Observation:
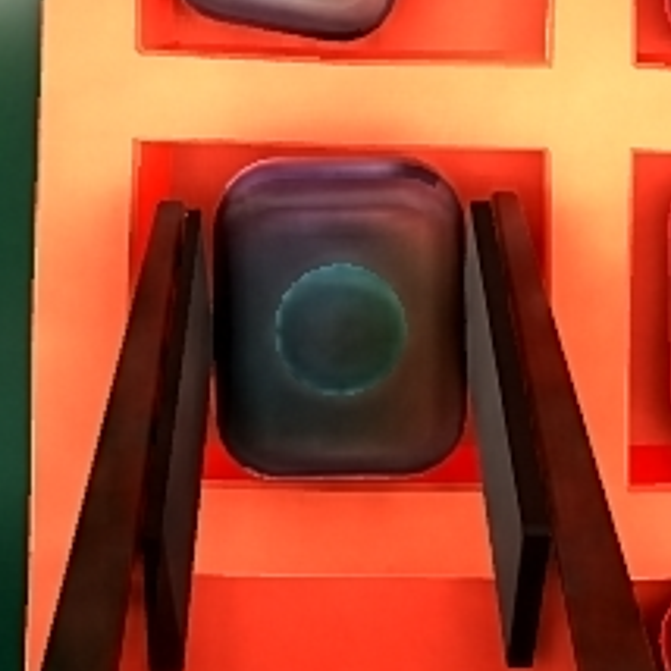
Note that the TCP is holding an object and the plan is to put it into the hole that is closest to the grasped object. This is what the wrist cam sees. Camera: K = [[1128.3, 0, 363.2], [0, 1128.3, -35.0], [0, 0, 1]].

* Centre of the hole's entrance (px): (341, 314)
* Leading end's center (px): (340, 303)
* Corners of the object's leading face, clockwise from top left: (218, 156), (459, 153), (461, 449), (222, 453)
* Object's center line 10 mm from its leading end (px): (340, 324)
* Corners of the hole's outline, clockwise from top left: (138, 140), (552, 150), (545, 490), (125, 483)
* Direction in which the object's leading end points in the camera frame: [-0.02, -0.02, 1.00]
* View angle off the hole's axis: 14°
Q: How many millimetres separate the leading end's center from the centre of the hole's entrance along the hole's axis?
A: Can't tell exactly from nearly end-on: roughly 0 to 5 mm. A look from the side would help.
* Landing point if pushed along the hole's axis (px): (340, 300)
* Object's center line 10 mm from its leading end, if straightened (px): (341, 319)
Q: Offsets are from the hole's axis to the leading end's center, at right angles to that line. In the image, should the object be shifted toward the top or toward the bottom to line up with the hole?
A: Toward the bottom
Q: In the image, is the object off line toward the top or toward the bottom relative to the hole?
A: Toward the top
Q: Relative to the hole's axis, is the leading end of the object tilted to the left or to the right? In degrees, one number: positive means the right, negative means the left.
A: +1
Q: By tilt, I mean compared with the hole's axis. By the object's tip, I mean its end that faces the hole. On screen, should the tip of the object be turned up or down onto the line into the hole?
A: down
